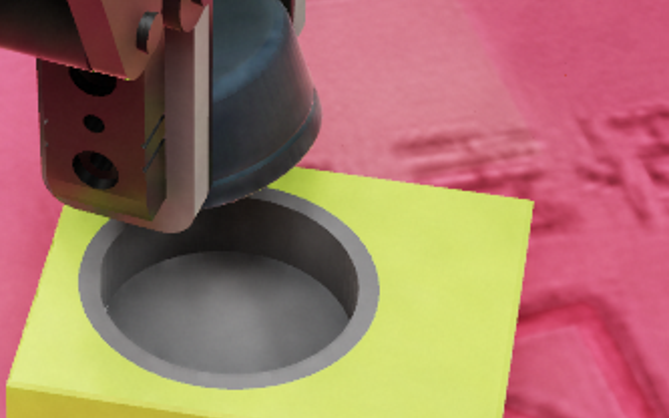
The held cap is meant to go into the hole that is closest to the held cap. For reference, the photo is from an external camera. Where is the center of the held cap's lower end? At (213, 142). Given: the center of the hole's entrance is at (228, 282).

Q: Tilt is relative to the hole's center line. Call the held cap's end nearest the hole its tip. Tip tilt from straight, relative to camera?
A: 5.4° toward the camera.
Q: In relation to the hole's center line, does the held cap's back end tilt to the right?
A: no
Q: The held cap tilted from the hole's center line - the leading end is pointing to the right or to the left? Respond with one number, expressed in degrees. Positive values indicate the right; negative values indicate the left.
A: 18.2
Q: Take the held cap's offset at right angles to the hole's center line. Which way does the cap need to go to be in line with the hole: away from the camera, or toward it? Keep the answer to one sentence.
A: It needs to go toward the camera.
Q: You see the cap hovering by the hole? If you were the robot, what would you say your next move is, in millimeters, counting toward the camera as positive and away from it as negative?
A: +17.2 mm
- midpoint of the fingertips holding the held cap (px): (176, 83)
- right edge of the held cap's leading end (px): (324, 118)
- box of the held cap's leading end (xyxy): [104, 74, 324, 214]
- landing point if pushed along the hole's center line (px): (210, 198)
